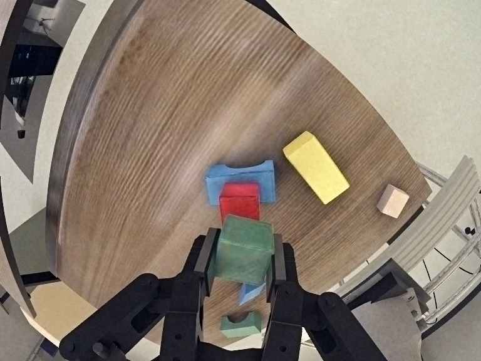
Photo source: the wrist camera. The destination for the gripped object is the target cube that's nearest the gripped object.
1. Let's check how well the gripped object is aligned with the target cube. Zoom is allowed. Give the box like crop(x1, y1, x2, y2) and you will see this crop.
crop(190, 170, 320, 300)
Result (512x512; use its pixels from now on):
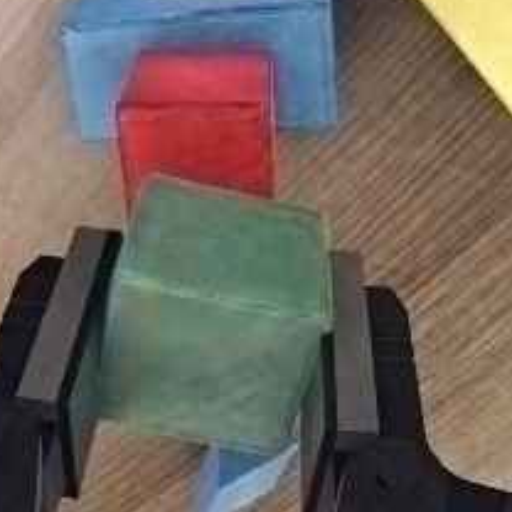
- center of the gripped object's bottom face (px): [218, 261]
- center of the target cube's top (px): [195, 175]
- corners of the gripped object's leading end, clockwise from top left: [145, 167], [331, 210], [283, 342], [115, 305]
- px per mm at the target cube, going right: 5.2
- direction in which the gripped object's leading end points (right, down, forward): [0.09, -0.35, 0.93]
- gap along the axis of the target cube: 23 mm
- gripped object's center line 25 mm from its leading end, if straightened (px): [208, 363]
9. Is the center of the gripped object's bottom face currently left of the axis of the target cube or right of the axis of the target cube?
right
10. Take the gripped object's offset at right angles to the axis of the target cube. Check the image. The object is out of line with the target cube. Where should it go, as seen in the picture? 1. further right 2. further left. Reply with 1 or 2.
2
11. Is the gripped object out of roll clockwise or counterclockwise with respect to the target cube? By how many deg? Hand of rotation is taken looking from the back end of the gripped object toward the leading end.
clockwise, 15°
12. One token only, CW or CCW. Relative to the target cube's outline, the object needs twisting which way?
CCW
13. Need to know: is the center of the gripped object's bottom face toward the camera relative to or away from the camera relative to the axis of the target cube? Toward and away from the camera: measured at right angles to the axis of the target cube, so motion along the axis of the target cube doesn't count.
away
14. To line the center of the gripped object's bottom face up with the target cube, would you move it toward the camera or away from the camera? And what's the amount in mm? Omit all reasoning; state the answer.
toward, 2 mm
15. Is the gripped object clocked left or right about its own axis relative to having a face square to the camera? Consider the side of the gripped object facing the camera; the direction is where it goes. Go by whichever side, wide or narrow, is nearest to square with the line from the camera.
right
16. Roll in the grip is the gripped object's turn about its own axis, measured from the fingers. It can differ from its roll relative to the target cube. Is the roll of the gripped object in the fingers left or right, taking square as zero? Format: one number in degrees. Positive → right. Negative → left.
9
